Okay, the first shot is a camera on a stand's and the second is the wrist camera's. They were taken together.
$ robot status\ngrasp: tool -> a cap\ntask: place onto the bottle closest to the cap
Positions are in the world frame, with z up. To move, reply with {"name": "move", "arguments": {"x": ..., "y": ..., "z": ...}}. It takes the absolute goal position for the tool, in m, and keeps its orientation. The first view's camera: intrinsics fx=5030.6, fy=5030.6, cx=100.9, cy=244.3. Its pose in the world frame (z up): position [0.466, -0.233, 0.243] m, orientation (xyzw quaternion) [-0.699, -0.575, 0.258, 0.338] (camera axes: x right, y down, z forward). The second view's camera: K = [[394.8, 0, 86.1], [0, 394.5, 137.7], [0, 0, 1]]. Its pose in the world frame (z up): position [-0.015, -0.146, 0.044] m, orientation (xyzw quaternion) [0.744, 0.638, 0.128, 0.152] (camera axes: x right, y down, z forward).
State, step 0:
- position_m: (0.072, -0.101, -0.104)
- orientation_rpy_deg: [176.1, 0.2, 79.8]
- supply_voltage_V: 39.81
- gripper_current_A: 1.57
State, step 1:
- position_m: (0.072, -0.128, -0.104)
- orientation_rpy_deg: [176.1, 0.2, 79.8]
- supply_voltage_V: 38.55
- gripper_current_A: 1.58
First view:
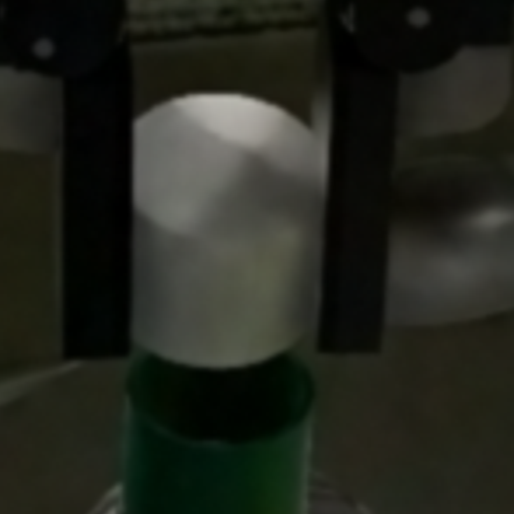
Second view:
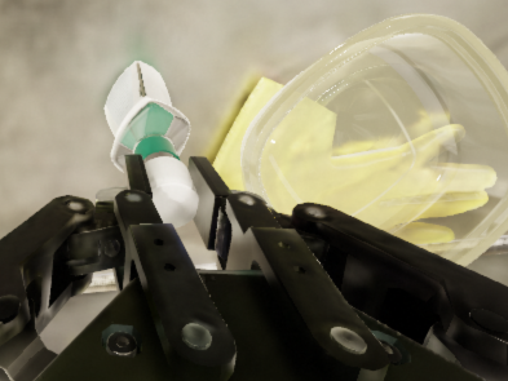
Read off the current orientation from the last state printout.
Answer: [176.1, 0.2, 79.8]

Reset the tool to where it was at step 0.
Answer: {"name": "move", "arguments": {"x": 0.072, "y": -0.101, "z": -0.104}}
